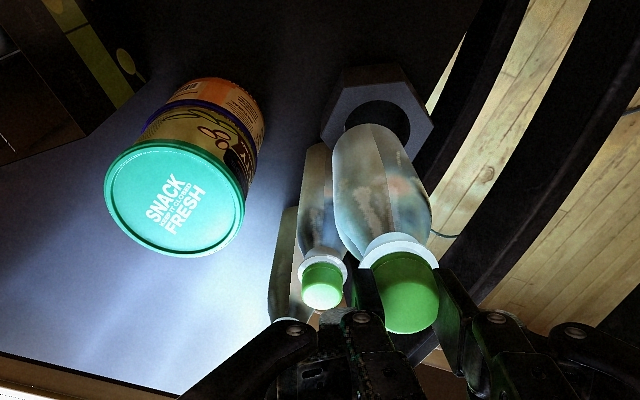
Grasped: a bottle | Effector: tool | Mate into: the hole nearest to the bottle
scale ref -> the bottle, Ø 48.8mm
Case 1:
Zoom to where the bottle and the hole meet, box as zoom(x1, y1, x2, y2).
zoom(190, 40, 550, 400)
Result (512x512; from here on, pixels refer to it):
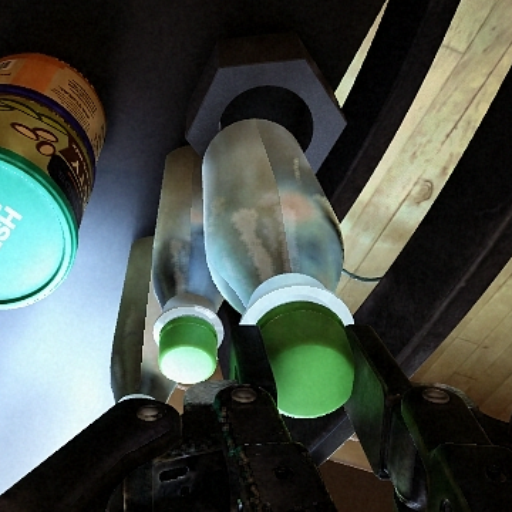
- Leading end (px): (253, 168)
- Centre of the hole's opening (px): (265, 130)
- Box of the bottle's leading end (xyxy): [202, 119, 303, 214]
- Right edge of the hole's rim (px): (313, 122)
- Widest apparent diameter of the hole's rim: 96 px
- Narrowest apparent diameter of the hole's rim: 86 px
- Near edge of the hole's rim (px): (259, 86)
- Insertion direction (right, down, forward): [0.03, -0.55, 0.83]
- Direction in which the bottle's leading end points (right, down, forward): [0.02, -0.41, 0.91]
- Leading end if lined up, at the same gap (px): (271, 164)
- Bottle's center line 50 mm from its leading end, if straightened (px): (260, 225)
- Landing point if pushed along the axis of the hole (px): (248, 134)

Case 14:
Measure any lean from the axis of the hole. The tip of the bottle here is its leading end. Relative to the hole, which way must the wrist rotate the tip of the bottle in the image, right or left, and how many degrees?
Right, 3 degrees

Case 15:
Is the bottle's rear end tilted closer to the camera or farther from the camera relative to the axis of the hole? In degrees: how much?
Closer, 9°

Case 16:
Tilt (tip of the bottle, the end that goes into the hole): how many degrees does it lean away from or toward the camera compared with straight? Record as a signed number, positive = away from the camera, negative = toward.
9°
